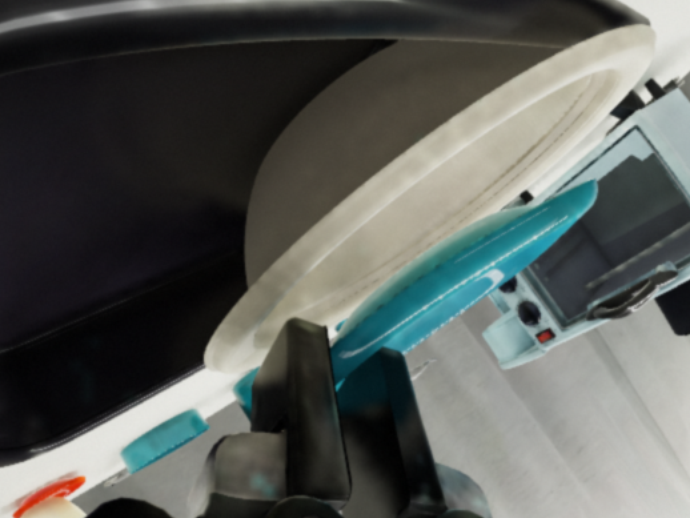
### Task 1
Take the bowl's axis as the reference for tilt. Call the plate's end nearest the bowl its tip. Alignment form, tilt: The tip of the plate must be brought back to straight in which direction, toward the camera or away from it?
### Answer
The tip must be brought back 6° toward the camera.
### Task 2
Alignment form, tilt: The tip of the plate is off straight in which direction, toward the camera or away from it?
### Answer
The tip is off straight by 6° away from the camera.
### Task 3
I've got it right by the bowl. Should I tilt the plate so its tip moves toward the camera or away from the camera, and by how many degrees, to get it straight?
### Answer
Tip toward the camera, 6°
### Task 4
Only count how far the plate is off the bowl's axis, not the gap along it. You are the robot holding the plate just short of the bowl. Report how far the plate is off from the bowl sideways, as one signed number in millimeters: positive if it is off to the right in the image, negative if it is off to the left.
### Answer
-14.7 mm
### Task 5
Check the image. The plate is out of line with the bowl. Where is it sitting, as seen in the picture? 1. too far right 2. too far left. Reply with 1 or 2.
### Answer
2
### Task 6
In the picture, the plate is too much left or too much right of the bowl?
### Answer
Too much left
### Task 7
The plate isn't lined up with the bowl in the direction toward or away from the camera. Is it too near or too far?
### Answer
Too near
